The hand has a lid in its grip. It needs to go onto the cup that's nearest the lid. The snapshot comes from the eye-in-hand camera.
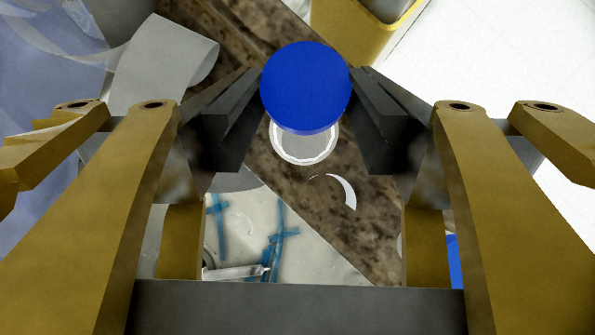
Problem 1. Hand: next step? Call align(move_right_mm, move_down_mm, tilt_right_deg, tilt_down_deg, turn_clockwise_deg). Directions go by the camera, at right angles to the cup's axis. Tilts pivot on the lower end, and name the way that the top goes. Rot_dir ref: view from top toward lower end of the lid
align(-0.6, 16.2, 1, 4, 0)
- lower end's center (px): (305, 93)
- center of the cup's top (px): (303, 130)
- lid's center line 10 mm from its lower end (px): (305, 84)
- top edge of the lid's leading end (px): (305, 52)
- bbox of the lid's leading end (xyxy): [262, 52, 348, 135]
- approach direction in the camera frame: [0.02, 0.00, 1.00]
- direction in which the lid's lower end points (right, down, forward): [0.03, 0.08, 1.00]

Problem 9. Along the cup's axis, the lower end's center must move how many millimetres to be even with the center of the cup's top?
Can't tell exactly when looking along the axis: roughly 17 to 32 mm. A side view would help.
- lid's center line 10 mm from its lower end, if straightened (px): (305, 86)
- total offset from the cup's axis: 16.2 mm
